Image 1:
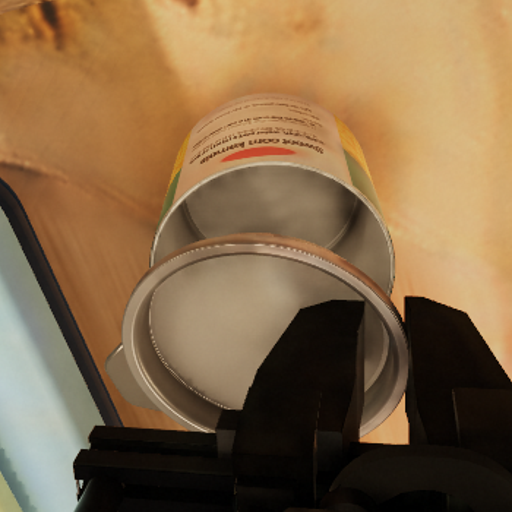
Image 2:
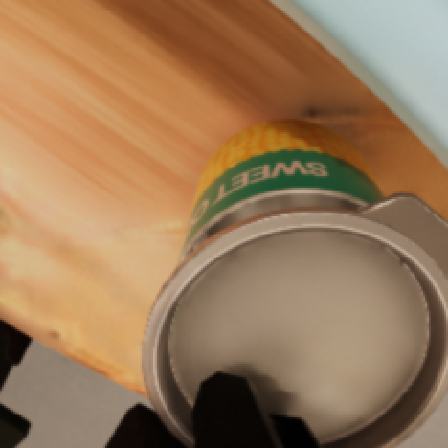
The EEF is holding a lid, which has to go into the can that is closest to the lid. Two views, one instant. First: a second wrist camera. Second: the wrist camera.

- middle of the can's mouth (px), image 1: [272, 274]
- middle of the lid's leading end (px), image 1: [268, 330]
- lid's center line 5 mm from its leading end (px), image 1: [264, 346]
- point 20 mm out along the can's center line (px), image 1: [273, 321]
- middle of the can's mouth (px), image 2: [298, 304]
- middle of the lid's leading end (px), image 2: [301, 347]
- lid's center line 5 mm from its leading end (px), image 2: [304, 361]
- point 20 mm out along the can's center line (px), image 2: [305, 364]
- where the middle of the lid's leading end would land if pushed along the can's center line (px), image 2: [295, 292]
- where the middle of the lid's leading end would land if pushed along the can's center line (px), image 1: [267, 286]
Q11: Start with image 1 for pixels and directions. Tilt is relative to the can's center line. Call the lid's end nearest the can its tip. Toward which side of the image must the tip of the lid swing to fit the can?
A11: Left
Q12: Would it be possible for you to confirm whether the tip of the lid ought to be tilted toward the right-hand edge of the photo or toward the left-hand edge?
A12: It ought to be tilted toward the left-hand edge.
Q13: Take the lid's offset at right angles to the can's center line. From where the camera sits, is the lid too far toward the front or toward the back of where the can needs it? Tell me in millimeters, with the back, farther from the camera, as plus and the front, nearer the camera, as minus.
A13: +3 mm
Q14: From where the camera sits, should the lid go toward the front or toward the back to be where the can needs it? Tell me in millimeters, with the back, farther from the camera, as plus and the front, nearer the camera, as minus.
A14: -3 mm
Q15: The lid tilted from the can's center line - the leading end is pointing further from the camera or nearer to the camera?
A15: nearer
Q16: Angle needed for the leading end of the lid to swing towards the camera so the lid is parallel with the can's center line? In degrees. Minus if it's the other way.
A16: -8.6
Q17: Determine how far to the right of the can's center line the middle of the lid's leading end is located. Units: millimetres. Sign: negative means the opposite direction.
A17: -1
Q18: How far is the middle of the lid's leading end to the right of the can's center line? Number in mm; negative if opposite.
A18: -1
